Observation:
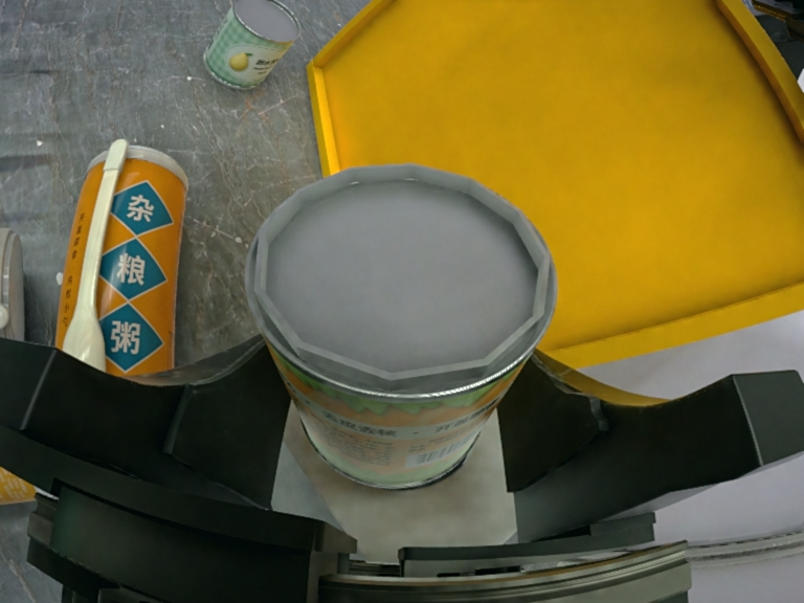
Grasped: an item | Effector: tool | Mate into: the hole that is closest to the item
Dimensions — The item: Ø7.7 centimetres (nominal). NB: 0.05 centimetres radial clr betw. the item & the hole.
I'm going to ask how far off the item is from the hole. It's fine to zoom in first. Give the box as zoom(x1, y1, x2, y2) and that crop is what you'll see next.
zoom(180, 130, 640, 590)
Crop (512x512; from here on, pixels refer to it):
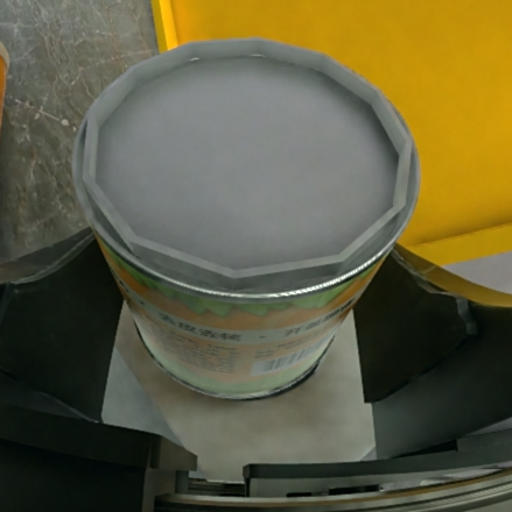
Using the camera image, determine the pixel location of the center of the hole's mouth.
(246, 311)
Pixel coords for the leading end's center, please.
(236, 296)
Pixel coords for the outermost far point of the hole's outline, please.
(253, 235)
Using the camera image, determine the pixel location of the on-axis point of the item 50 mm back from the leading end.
(242, 219)
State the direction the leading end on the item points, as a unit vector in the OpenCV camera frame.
[-0.05, 0.62, 0.78]
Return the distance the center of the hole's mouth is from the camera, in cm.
18.5 cm
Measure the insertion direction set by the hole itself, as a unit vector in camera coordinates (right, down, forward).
[-0.05, 0.62, 0.78]
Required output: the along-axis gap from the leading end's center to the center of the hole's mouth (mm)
26.2 mm
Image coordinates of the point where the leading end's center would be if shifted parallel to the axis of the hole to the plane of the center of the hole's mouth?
(234, 321)
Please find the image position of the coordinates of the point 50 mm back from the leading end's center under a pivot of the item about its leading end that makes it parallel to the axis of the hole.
(242, 219)
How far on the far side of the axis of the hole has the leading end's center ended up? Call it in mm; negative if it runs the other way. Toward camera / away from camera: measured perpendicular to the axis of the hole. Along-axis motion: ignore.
-5.0
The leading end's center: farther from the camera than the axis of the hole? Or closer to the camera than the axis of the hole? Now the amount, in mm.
Closer, 5.0 mm
